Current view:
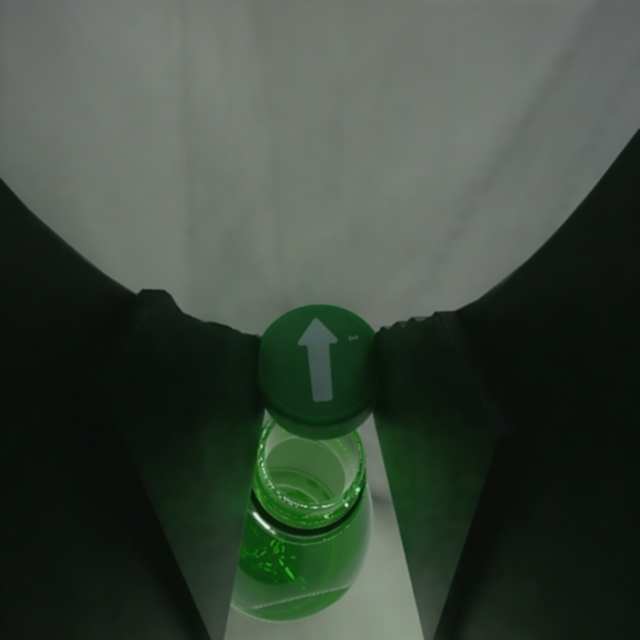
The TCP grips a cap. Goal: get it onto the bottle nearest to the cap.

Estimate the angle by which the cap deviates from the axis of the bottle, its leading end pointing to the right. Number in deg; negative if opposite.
6
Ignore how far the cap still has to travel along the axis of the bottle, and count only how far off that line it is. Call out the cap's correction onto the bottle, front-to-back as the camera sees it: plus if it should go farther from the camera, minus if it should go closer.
-16.7 mm
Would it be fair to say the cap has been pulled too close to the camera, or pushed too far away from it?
pushed
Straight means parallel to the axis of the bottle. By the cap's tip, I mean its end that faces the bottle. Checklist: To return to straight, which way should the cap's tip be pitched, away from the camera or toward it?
The tip should be pitched 10° toward the camera.
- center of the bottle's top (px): (312, 452)
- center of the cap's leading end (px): (320, 379)
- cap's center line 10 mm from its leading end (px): (319, 363)
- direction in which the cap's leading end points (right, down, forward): [0.01, 0.49, 0.87]
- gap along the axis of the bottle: 3.6 mm
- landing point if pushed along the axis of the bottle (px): (318, 386)
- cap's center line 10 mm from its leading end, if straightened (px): (326, 358)
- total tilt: 12 degrees
